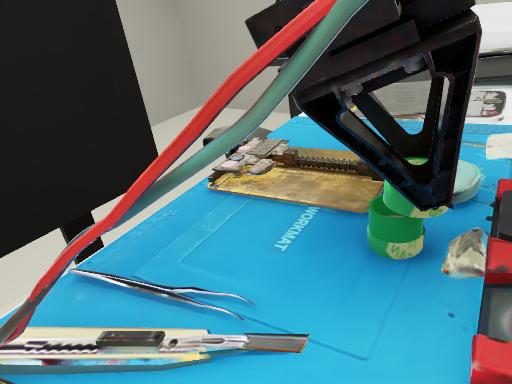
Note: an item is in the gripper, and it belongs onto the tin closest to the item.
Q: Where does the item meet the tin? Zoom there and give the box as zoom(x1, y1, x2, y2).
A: zoom(290, 110, 490, 310)
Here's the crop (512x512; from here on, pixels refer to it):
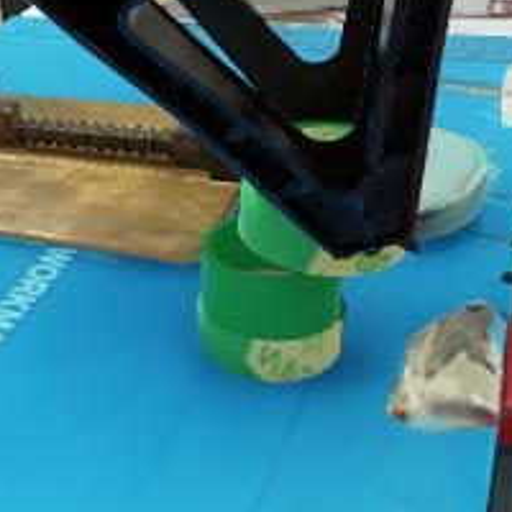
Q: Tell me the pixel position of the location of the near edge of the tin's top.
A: (268, 280)
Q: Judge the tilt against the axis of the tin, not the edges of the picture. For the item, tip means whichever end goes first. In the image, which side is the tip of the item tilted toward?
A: Left
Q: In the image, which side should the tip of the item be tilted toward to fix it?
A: Right
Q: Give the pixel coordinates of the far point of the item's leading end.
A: (320, 194)
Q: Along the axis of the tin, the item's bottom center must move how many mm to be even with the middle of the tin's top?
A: 3 mm
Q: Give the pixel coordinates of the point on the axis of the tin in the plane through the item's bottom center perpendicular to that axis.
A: (271, 229)
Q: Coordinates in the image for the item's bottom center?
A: (321, 232)
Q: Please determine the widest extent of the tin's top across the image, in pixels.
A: 144 px
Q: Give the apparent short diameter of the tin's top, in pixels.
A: 68 px
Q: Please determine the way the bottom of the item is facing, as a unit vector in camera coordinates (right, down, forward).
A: [0.09, 0.86, 0.50]
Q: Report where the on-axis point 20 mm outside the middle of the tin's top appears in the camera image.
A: (273, 150)
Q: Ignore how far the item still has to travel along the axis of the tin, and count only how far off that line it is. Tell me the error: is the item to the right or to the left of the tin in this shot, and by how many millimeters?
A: To the right, 9 millimeters
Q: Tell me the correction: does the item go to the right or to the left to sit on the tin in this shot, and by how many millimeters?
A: To the left, 9 millimeters
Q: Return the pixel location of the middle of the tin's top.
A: (271, 243)
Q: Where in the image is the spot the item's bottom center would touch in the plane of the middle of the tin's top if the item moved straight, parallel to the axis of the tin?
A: (320, 247)
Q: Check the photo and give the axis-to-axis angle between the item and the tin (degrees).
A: 4°
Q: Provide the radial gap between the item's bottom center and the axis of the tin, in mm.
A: 9 mm
